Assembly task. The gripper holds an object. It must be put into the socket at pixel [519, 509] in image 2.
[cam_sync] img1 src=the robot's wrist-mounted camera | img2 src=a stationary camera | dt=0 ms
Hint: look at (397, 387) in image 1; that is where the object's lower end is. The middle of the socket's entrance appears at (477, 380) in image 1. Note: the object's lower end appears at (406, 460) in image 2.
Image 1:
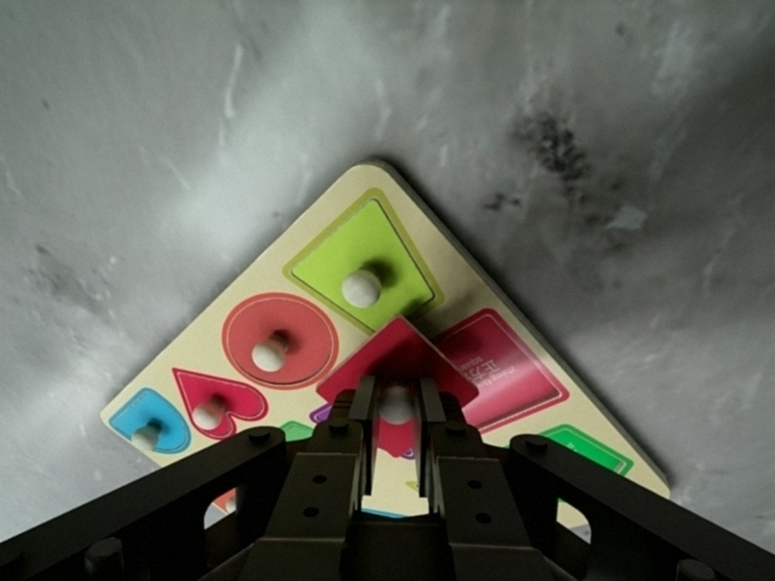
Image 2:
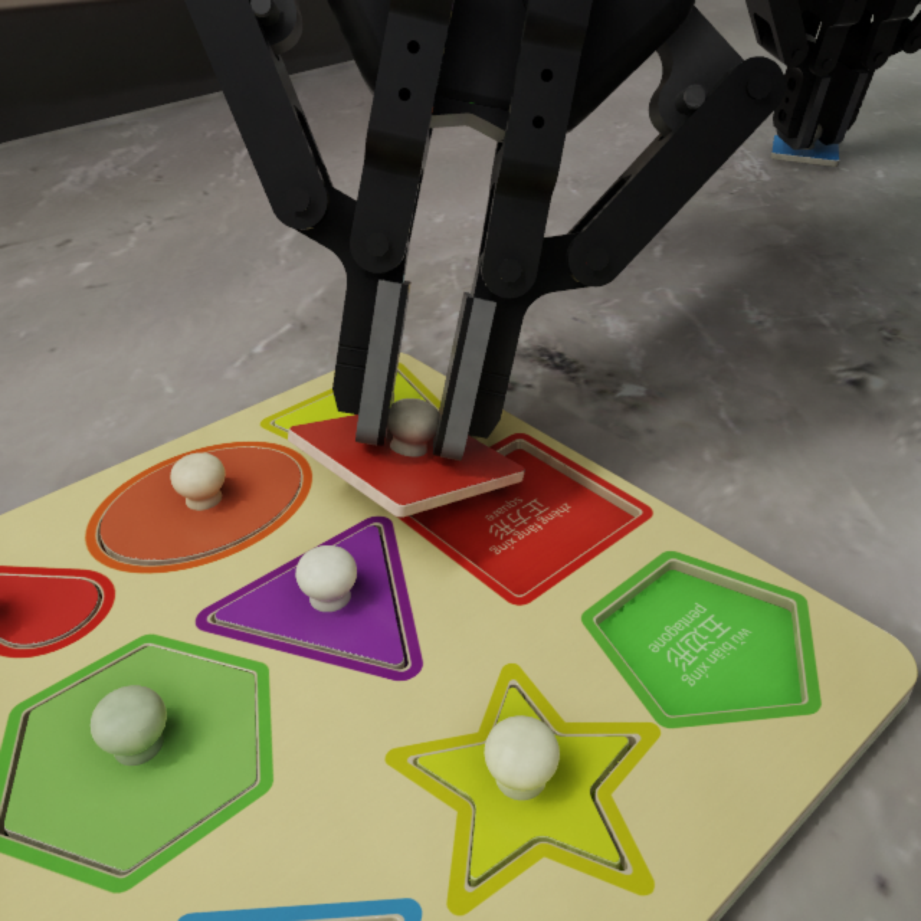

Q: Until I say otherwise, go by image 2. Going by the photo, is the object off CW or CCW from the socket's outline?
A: It's off 2° CCW.
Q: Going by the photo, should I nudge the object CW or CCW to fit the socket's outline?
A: Nudge it 2° CW.
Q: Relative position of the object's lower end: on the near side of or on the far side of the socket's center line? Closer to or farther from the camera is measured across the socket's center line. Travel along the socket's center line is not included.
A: far side
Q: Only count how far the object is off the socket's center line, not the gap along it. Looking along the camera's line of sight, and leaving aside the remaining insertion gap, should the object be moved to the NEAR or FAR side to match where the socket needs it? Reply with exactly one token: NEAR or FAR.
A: NEAR
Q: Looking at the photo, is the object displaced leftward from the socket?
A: Yes
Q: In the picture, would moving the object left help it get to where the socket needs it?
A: No
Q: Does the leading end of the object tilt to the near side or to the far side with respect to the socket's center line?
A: near side
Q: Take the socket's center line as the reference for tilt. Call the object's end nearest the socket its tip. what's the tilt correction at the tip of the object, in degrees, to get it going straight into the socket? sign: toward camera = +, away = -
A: -12°
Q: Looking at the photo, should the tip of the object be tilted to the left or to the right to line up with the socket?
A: To the right.
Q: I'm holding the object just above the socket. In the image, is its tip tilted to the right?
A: No
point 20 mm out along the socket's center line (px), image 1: (473, 420)
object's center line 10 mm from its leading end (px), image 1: (396, 403)
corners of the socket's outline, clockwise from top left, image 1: (397, 366), (488, 313), (562, 395), (467, 434)
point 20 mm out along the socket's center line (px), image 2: (521, 444)
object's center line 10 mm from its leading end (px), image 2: (413, 423)
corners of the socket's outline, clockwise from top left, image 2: (397, 506), (519, 438), (643, 511), (519, 597)
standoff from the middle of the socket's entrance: 13.0 mm
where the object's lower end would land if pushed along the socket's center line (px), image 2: (409, 501)
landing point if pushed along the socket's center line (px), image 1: (404, 363)
